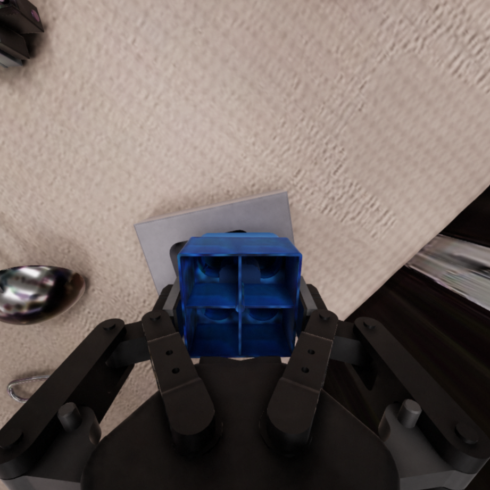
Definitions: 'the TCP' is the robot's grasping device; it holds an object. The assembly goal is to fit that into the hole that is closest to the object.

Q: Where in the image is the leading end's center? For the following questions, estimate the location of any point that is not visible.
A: (239, 273)
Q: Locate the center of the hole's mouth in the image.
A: (217, 276)
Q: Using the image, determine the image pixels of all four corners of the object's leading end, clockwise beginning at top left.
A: (197, 232), (281, 232), (277, 309), (201, 309)
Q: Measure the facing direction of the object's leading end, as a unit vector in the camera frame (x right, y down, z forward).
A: [-0.01, -0.34, 0.94]
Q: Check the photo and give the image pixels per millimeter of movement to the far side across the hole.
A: 1.2
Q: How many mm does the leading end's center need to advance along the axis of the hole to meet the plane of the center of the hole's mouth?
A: 0.9 mm
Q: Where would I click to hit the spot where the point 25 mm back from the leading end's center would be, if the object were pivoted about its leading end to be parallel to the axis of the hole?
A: (239, 286)
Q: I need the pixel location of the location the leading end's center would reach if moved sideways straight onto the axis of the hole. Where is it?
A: (217, 276)
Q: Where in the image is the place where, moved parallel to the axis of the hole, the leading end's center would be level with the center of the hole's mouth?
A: (239, 272)
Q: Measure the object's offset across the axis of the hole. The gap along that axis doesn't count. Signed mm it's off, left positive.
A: -16.3 mm
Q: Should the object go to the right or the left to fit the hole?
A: It should go to the left.
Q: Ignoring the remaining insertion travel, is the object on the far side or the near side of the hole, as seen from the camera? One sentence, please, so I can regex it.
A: It is on the near side.
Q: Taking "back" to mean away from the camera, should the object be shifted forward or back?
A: back
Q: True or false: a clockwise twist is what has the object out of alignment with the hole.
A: True
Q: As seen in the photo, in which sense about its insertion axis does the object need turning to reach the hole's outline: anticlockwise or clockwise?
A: anticlockwise
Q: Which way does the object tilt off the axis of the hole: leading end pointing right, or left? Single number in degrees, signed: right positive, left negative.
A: 0
